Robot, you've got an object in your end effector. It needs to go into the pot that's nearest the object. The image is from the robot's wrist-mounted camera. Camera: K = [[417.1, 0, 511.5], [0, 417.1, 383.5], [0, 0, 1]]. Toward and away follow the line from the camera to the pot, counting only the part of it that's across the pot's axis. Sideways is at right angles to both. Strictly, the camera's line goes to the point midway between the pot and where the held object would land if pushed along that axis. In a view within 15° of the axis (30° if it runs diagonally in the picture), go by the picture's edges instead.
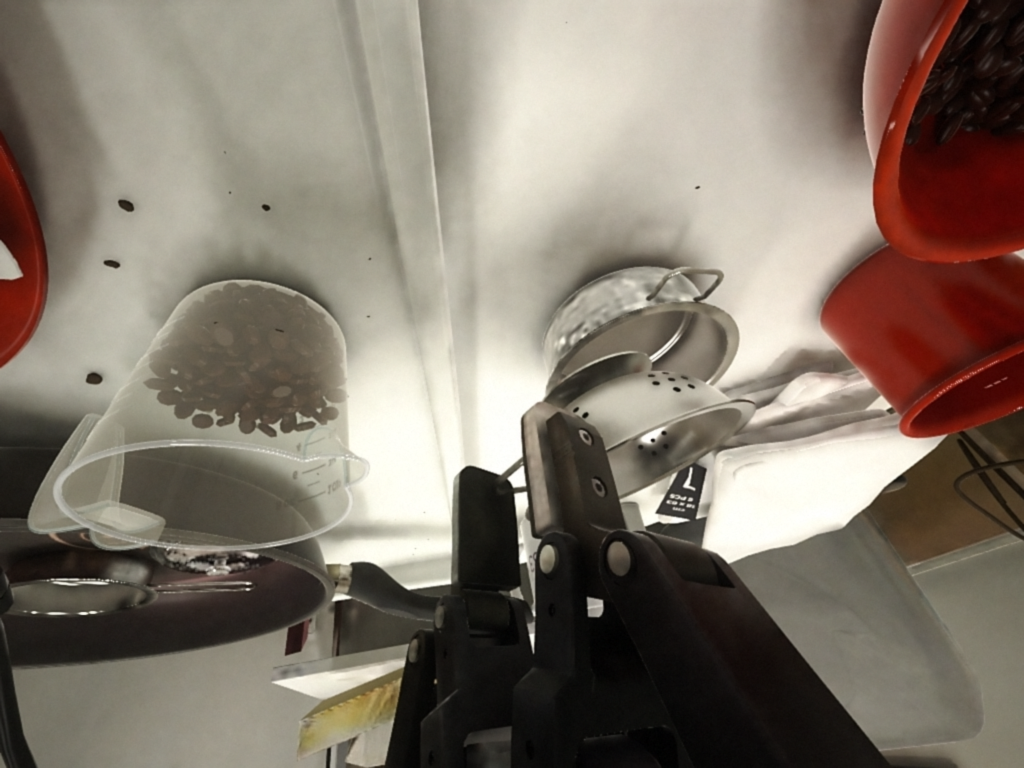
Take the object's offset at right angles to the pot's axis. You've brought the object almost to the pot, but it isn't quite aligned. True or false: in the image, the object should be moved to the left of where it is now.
False
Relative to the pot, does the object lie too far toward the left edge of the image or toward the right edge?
It lies too far toward the left edge.
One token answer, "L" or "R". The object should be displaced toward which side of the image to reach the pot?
R
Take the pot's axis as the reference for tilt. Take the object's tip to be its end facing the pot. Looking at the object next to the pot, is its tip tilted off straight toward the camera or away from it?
Its tip is tilted off toward the camera.
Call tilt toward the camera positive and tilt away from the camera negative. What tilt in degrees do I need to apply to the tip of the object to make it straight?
-12°
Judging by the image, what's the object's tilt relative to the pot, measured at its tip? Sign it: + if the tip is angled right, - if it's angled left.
-7°
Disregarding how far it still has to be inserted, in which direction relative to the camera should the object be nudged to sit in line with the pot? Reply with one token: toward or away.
away
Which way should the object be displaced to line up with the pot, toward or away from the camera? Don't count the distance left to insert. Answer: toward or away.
away
